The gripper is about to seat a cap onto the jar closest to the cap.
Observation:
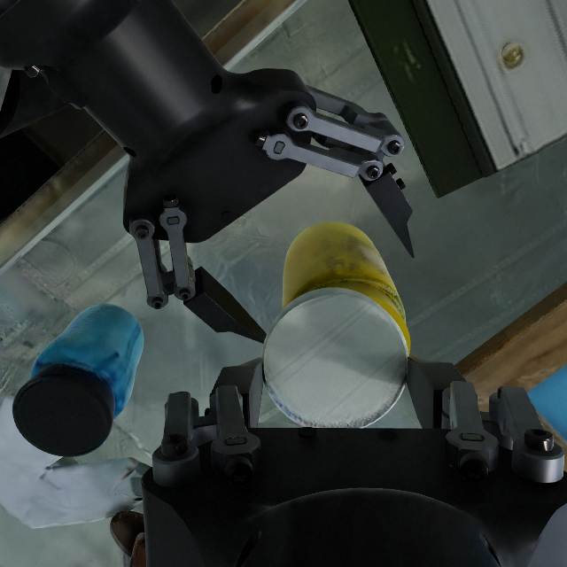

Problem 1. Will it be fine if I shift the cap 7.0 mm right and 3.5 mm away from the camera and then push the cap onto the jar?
No. Tilt the cap's tail end 13.2° away from the camera, pivoting on its leading end. Then make that move, and slide it straight on.
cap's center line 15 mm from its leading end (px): [334, 364]
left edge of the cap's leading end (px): [266, 363]
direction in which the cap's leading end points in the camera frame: [0.05, -0.18, 0.98]
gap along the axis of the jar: 7.1 mm
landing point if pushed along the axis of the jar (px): [331, 344]
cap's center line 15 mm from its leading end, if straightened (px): [335, 372]
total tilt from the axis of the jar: 13.2°
